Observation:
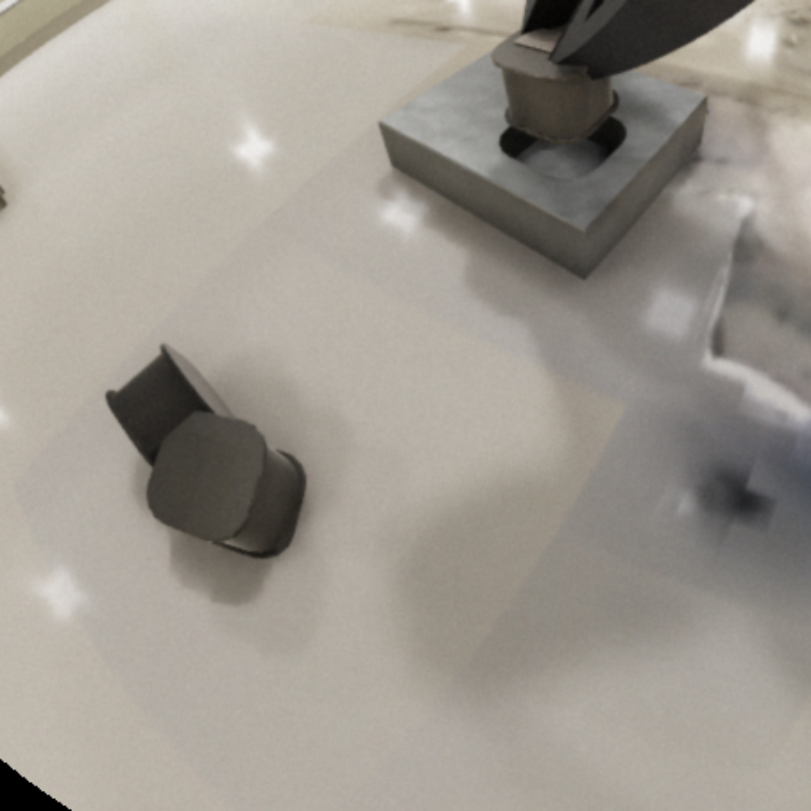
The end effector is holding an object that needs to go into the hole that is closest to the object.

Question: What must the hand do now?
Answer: Tilt the object's upper end 4° to the right, pivoting on its lower end. Then push it straight in.
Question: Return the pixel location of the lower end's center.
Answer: (562, 108)
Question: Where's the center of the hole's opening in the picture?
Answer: (563, 135)
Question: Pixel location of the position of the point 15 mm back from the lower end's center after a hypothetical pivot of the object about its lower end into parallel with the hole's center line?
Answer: (559, 59)
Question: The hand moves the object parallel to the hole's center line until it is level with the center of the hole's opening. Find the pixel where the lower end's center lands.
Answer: (564, 139)
